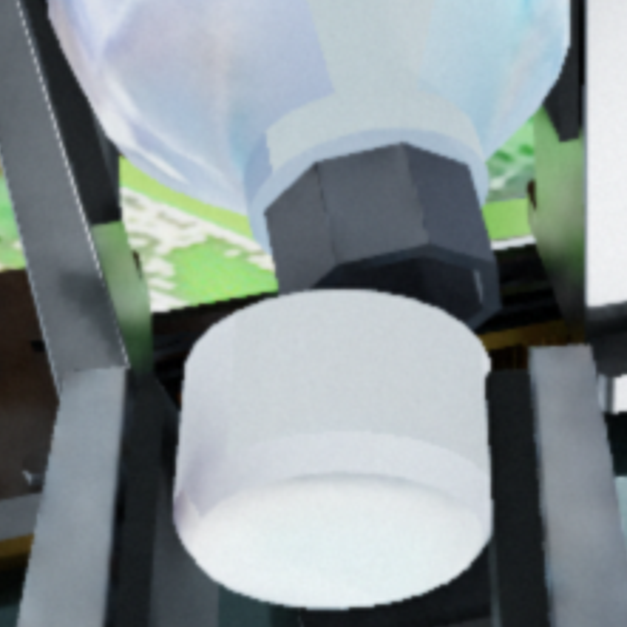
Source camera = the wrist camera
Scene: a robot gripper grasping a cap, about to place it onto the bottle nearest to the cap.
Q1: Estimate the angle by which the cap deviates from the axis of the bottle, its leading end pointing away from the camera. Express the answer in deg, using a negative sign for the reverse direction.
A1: 6

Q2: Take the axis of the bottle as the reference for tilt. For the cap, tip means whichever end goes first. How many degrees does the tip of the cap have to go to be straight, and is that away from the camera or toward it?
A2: 6°, toward the camera
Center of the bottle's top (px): (395, 310)
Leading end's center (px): (340, 381)
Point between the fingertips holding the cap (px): (345, 442)
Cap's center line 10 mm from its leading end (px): (339, 505)
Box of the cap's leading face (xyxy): [184, 289, 490, 459]
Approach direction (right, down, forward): [-0.24, -0.80, 0.55]
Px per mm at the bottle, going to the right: 13.4
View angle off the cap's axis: 56°
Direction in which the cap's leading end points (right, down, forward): [-0.08, -0.76, 0.64]
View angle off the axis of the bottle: 59°
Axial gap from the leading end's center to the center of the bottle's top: 5.1 mm
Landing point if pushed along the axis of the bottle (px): (328, 321)
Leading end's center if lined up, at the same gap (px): (408, 369)
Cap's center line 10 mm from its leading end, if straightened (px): (364, 508)
